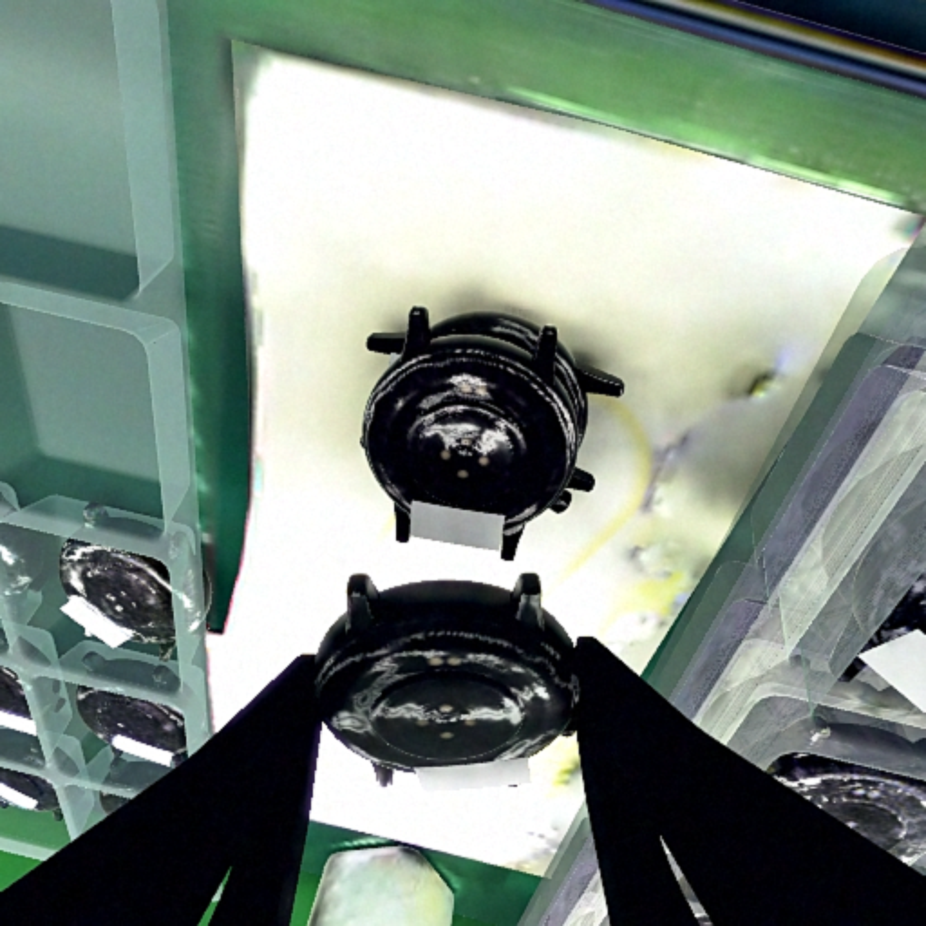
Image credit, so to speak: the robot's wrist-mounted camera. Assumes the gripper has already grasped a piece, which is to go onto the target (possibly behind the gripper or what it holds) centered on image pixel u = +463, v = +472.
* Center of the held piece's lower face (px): (447, 659)
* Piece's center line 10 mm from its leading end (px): (446, 711)
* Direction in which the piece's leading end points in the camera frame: [-0.01, -0.59, 0.81]

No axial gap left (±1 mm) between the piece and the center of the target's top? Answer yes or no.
No
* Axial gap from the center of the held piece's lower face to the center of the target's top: 31 mm
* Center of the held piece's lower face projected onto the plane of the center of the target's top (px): (469, 549)

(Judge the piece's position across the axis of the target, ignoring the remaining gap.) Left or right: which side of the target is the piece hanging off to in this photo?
right

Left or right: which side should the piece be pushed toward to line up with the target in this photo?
left

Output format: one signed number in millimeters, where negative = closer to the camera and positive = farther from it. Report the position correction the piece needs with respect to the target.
-19

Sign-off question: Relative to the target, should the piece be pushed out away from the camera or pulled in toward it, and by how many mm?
In toward the camera, 19 mm

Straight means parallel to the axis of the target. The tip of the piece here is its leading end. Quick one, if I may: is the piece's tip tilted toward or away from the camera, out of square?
Toward

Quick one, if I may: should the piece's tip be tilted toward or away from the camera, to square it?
Away

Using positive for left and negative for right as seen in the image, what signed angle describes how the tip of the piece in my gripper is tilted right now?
9°

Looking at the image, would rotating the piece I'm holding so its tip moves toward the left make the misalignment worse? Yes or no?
Yes
